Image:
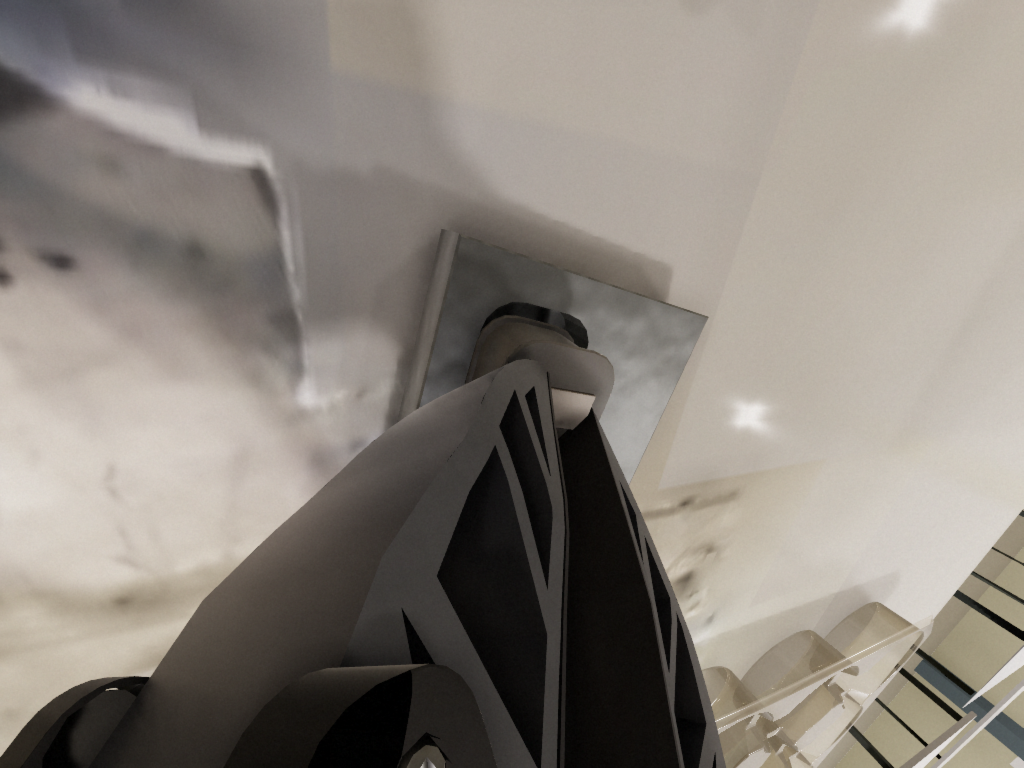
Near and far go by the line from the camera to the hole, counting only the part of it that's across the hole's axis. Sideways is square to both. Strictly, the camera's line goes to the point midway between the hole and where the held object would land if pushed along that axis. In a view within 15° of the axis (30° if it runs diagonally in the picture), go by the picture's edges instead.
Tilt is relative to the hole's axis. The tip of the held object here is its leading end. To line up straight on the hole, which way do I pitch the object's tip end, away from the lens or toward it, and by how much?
Toward the lens, 1.7°
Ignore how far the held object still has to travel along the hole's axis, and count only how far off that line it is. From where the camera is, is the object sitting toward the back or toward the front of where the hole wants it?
front
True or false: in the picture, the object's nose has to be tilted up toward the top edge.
False
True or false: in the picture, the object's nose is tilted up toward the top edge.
True
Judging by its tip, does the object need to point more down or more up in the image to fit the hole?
down
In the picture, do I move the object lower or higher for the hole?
Move it higher in the picture.
